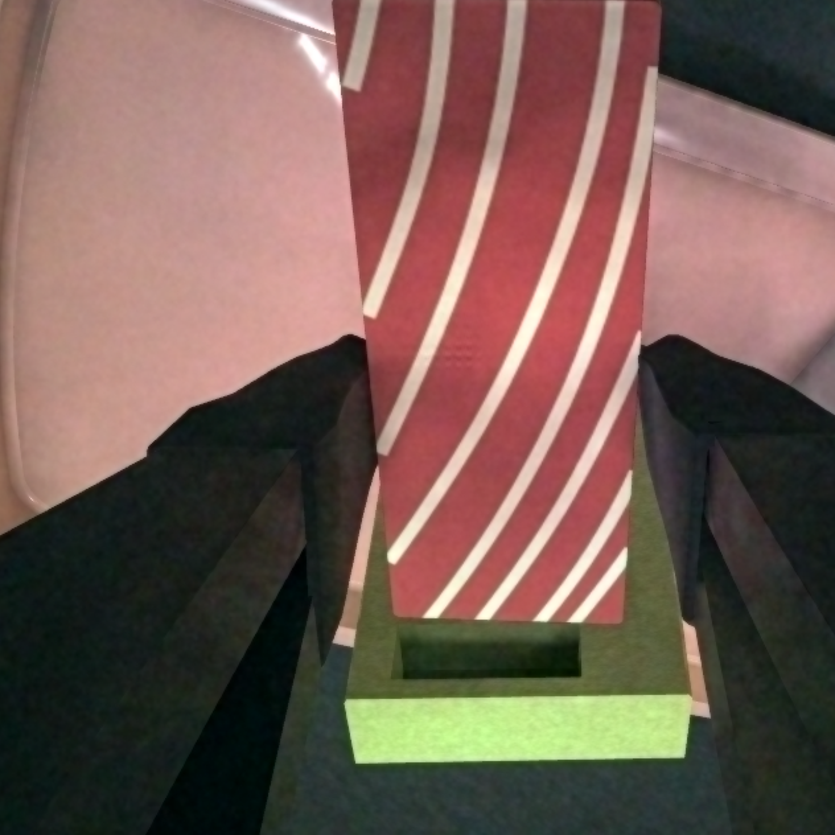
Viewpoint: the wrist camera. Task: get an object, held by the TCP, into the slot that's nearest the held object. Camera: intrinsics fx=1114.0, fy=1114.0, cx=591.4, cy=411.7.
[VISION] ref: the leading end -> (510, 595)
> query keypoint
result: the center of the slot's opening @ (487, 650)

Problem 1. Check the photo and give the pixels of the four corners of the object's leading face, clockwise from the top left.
(403, 567), (620, 571), (623, 624), (393, 621)
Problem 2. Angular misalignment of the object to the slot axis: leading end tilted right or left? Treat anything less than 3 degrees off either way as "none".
none
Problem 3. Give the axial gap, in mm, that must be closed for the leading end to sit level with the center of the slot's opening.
33.5 mm
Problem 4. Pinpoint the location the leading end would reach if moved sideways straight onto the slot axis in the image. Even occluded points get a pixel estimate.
(479, 491)
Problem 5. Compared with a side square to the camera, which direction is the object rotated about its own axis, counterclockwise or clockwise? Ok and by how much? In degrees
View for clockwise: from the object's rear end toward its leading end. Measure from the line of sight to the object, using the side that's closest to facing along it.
3 degrees clockwise
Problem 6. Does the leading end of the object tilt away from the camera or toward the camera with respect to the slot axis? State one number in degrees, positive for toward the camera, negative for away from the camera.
3
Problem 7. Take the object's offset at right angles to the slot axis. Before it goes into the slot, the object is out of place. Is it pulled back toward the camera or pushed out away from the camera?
Pulled back
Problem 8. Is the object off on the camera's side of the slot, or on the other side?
the camera's side
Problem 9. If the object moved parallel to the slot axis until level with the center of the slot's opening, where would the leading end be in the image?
(515, 754)
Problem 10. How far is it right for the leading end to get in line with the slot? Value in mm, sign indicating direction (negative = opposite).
-3.4
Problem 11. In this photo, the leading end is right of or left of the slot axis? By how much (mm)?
3.4 mm right
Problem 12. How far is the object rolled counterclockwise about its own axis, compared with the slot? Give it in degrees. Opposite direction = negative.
-2
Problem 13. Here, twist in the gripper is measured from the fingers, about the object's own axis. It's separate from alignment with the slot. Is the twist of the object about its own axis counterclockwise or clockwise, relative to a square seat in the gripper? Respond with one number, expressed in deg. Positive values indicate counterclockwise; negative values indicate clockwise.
-2
